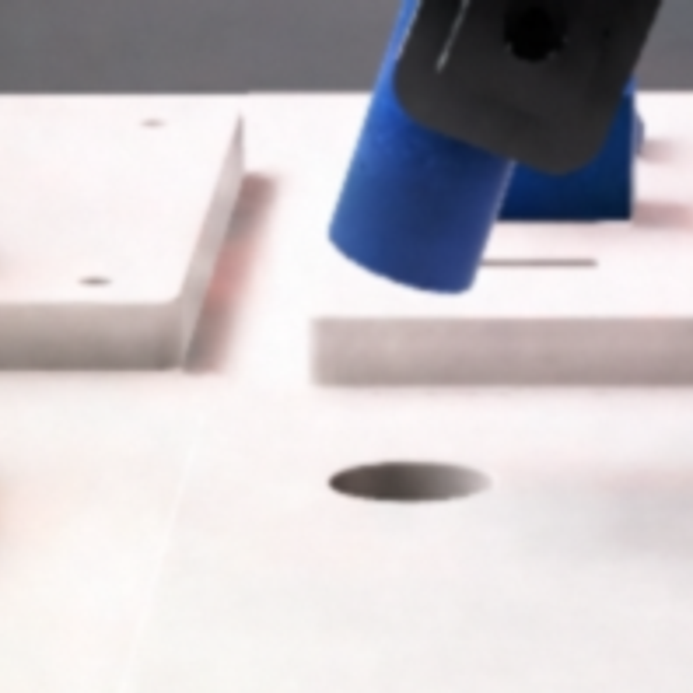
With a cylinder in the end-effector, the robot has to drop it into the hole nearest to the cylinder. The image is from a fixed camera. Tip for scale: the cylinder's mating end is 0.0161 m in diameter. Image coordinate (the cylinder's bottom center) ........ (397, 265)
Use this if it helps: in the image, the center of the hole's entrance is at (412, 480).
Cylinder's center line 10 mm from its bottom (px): (428, 175)
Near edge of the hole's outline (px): (412, 501)
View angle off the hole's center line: 76°
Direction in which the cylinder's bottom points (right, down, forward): [-0.30, 0.90, 0.31]
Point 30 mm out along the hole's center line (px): (409, 194)
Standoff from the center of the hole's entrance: 23 mm
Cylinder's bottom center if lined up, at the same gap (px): (410, 258)
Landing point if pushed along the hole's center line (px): (399, 488)
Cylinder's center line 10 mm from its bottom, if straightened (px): (396, 169)
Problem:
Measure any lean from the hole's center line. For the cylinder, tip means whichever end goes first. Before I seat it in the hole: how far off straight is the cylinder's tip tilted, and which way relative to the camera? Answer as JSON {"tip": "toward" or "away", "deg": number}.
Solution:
{"tip": "away", "deg": 3}
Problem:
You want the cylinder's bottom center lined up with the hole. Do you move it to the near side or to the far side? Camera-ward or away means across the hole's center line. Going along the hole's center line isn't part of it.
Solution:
Far side
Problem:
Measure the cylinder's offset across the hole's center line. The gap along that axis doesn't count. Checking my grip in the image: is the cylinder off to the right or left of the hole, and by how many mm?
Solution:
Left, 1 mm
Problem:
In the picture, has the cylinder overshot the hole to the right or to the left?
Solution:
It has overshot to the left.
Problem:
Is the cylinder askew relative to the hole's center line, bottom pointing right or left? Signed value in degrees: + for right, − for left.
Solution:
-19
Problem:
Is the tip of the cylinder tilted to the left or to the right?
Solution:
The tip is tilted to the left.
